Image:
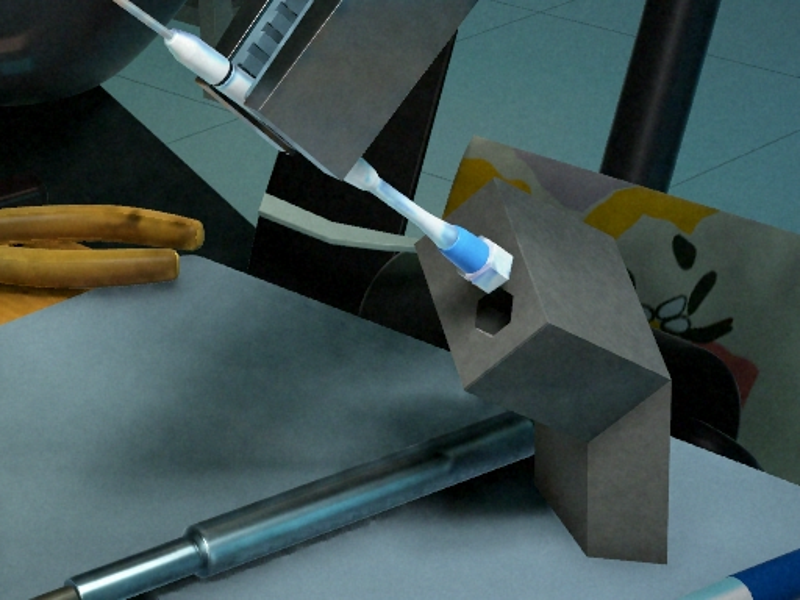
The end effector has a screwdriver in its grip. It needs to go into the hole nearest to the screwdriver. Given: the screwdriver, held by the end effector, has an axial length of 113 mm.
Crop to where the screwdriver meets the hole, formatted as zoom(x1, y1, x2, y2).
zoom(330, 110, 610, 390)
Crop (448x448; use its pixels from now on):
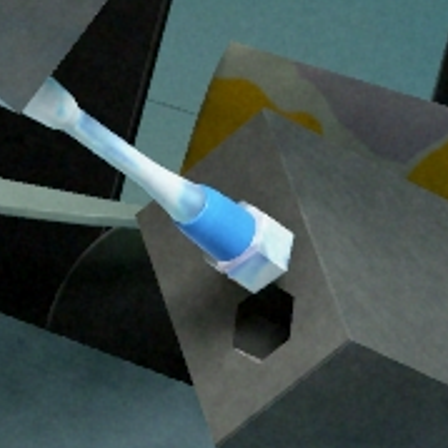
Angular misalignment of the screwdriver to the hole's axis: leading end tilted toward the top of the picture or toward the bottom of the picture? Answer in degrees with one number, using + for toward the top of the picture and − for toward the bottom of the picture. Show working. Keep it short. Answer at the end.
Leading end at (263, 257)
30 mm back along its center line: (106, 144)
If it were straight, that would be at (89, 175)
The difference has a component of 34.9 px toward the top of the picture
At about 8.87 px/mm, that's 34.9 / 8.87 = 3.9 mm
Its tail end leans asin(3.9 / 30) = 7° that way, so its leading end points toward the bottom of the picture
Answer: -7
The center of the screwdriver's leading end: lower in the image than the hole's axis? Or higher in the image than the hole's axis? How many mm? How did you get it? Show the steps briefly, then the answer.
Leading end at (263, 257), hole at (263, 322)
Gap along the axis ≈ 4.3 mm
Pushed straight in, it lands at (287, 269)
Its miss has a component of 58.3 px toward the top of the picture
Scale that way ≈ 8.45 px/mm
Offset = 58.3 / 8.45 = 6.9 mm
Answer: 6.9 mm higher
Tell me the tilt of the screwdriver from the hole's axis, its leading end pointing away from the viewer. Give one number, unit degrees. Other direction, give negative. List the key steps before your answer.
If it were straight, the screwdriver would be seen about 46° from end-on
It's seen about 46° from end-on
Its tail end leans 46 - 46 = 0°
Answer: 0
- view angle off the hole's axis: 46 deg
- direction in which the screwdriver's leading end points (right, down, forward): [0.61, 0.42, 0.67]
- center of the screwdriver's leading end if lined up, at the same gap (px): (239, 311)
